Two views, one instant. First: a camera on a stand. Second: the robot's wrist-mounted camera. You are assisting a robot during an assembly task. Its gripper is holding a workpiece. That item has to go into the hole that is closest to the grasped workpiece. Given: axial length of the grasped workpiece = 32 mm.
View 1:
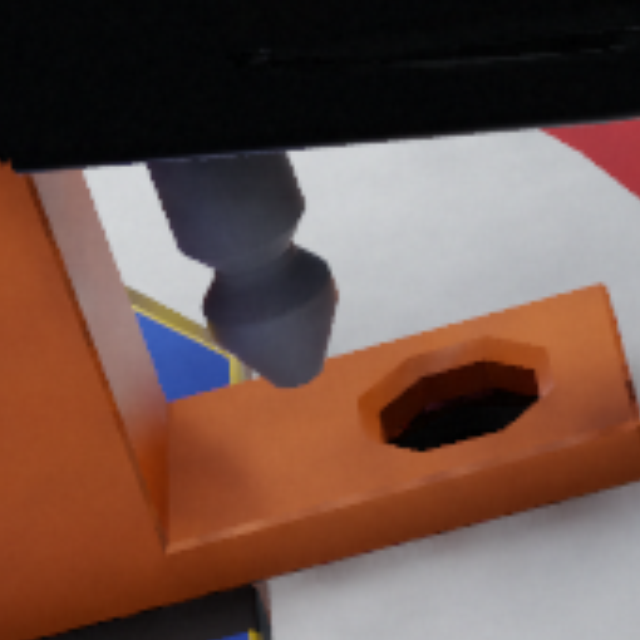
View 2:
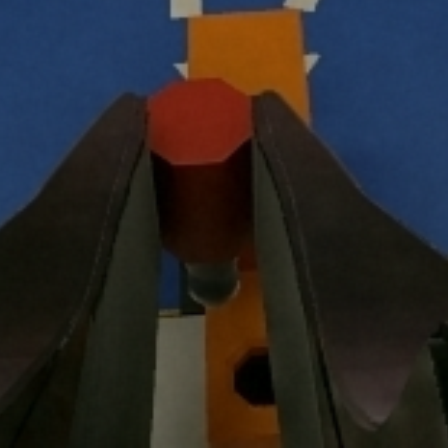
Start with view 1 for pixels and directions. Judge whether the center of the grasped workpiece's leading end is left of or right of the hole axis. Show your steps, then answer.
Bottom at (299, 378), hole at (455, 394)
Gap along the axis ≈ 5.8 mm
Pushed straight in, it lands at (335, 484)
Its miss has a component of 141.9 px left
Scale that way ≈ 21.8 px/mm
Offset = 141.9 / 21.8 = 6.5 mm
=> left
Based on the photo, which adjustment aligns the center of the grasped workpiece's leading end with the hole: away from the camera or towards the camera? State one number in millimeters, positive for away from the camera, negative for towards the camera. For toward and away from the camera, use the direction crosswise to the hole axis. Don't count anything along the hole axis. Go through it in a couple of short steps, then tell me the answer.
View 1: bottom at (299, 378), hole at (455, 394)
View 2: bottom at (215, 301), hole at (264, 372)
Let g be the gap along the axis, d the offset away from view 1's camera, and s the offset to the right in view 1
s ≈ -6.5 mm
In view 1 it looks 2.8 mm out along the axis: 0.88 g + 0.48 d + 0.01 s = 2.8
In view 2 it looks -5.2 mm across the axis (right is positive): 1.0 d + 0.08 s = -5.2
Solving: g = 5.8 mm, d = -4.7 mm
=> 4.7
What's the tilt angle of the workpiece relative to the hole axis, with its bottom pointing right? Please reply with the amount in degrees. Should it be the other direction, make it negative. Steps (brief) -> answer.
Bottom at (299, 378)
10 mm back along its center line: (227, 188)
If it were straight, that would be at (232, 186)
The difference has a component of 5.3 px left
At about 22.86 px/mm, that's 5.3 / 22.86 = 0.2 mm
Its tail end leans asin(0.2 / 10) = 1° that way, so its bottom points right
=> 1
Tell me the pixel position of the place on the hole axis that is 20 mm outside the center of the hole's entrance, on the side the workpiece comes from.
(332, 16)
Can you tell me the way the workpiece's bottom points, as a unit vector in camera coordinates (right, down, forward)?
[0.36, 0.85, 0.39]
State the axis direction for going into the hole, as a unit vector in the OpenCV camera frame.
[0.34, 0.86, 0.38]
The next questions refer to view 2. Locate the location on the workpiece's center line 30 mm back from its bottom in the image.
(197, 128)
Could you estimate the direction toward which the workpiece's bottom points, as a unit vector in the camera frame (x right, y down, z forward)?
[0.04, 0.79, 0.61]
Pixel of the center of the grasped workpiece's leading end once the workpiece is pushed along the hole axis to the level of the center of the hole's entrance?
(218, 329)
